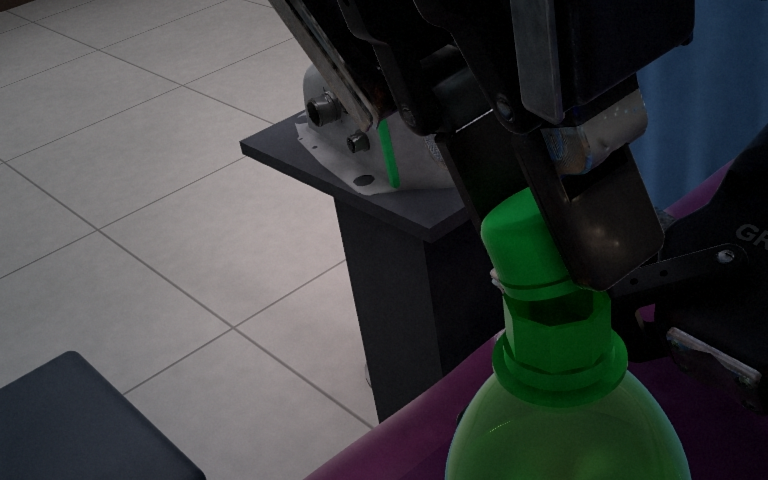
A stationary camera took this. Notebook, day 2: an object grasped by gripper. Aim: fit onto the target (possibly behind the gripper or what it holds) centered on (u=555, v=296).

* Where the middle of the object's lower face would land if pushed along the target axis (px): (565, 290)

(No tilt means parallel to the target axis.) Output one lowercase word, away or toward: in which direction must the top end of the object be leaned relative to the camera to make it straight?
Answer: toward

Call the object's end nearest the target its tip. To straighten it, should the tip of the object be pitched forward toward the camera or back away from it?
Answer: The tip should be pitched back away from the camera.

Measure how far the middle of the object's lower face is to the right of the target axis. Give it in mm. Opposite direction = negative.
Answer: 2.2

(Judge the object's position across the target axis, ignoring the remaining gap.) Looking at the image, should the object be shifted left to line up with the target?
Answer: Yes
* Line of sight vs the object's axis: 66°
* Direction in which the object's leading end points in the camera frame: [0.41, 0.86, 0.31]

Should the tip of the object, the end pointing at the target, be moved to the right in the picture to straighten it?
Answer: No

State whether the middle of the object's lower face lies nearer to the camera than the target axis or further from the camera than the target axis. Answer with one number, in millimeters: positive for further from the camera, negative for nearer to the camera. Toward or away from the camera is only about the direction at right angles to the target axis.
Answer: 2.3
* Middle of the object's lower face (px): (564, 265)
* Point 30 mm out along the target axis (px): (550, 184)
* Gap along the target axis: 7.2 mm
